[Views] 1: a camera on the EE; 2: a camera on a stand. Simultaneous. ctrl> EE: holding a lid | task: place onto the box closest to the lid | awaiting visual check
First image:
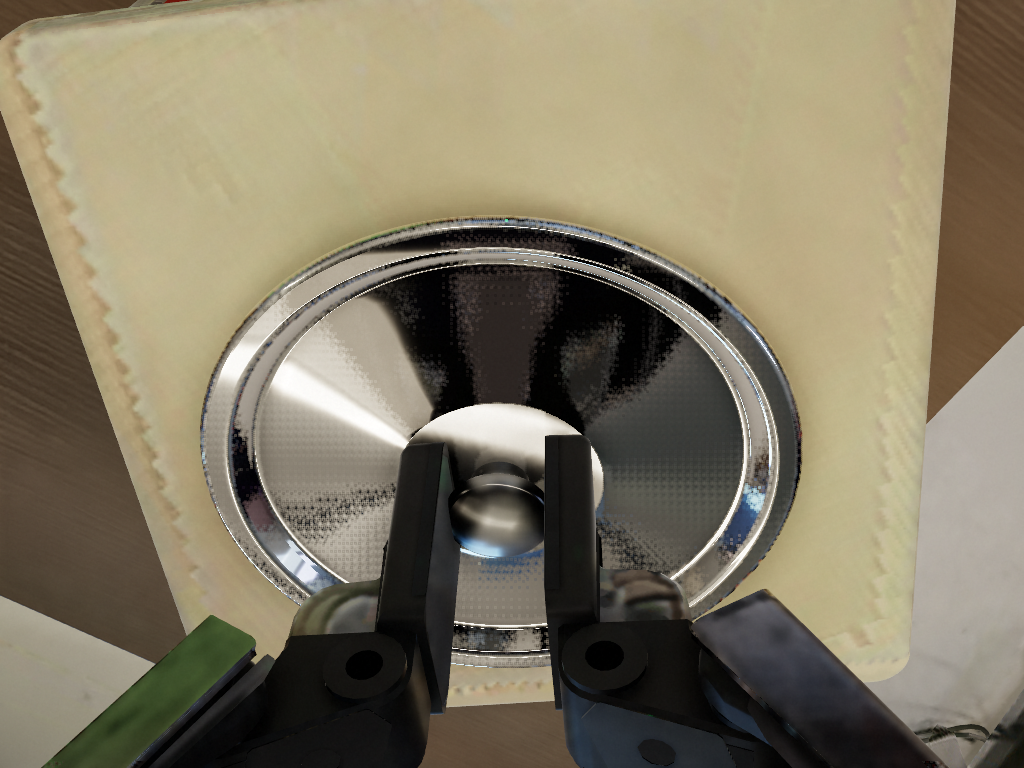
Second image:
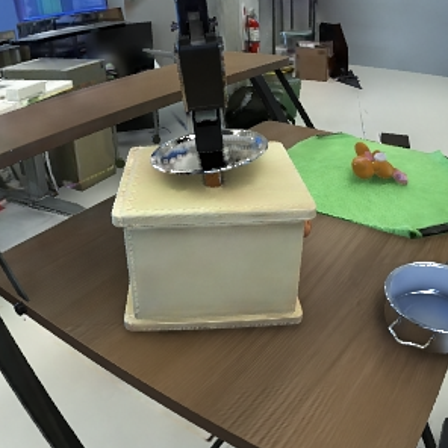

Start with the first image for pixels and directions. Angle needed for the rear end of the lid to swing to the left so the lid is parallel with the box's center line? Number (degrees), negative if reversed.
+1

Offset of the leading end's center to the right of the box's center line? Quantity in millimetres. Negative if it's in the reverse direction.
-0.9

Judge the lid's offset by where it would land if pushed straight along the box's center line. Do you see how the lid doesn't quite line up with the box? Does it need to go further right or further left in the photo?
It needs to go further right.

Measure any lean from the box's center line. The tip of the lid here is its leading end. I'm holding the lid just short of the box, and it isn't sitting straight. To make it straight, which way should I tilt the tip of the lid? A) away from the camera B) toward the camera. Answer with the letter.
A

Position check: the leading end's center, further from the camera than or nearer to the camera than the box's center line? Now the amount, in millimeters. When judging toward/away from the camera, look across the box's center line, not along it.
Further, 0.3 mm
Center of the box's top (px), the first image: [509, 408]
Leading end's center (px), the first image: [500, 465]
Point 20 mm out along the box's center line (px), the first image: [505, 473]
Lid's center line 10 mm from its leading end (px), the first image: [498, 507]
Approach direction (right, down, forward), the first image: [0.04, -0.52, 0.85]
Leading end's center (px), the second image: [209, 152]
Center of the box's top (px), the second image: [210, 172]
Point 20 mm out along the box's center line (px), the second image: [209, 149]
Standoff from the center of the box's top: 17.4 mm
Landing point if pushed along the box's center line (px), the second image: [209, 171]
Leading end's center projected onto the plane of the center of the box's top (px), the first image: [505, 409]

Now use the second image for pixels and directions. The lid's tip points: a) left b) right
b

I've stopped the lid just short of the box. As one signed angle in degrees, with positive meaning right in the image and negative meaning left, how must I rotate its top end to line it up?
7°
